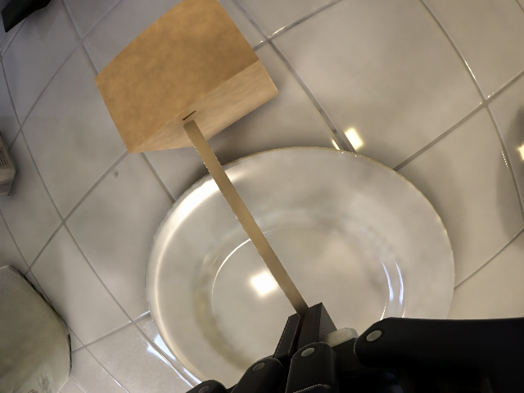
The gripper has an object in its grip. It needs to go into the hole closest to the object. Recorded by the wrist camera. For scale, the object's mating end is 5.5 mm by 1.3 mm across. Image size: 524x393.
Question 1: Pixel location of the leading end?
(188, 122)
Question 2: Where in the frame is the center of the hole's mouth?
(189, 115)
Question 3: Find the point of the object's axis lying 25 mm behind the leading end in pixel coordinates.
(218, 175)
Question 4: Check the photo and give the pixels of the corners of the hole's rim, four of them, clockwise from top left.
(181, 120), (194, 110), (196, 110), (184, 120)
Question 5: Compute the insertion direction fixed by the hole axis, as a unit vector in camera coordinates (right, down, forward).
[-0.51, -0.85, -0.11]
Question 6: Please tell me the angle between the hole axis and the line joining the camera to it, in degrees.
73
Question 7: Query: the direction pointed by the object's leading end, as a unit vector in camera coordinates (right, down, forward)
[-0.52, -0.86, 0.01]
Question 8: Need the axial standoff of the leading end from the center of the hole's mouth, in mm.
1
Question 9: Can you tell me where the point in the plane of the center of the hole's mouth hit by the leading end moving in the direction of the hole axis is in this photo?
(187, 121)
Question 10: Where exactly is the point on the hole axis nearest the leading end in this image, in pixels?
(190, 117)
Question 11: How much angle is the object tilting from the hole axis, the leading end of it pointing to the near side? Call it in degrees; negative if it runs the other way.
-6
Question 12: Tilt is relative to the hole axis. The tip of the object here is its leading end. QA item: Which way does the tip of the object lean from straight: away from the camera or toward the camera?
The tip leans 6° away from the camera.
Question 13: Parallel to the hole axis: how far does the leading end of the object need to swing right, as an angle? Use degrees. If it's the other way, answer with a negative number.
0
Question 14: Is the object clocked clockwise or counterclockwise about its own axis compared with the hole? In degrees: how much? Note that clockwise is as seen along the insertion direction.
Can't tell exactly from this view: probably between 45° clockwise and 11° clockwise. A closer look or another angle would help.
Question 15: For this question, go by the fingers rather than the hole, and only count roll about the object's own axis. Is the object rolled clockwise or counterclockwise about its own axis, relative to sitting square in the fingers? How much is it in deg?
Hard to tell from this view: probably between 49° clockwise and 15° clockwise. I'd look again from closer, or from another side.
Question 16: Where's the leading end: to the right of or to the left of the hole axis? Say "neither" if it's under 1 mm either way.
left
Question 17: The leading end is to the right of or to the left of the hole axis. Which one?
left
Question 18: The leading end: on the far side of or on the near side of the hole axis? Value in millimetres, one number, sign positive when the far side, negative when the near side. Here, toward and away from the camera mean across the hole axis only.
+5
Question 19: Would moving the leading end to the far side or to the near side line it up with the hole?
near side
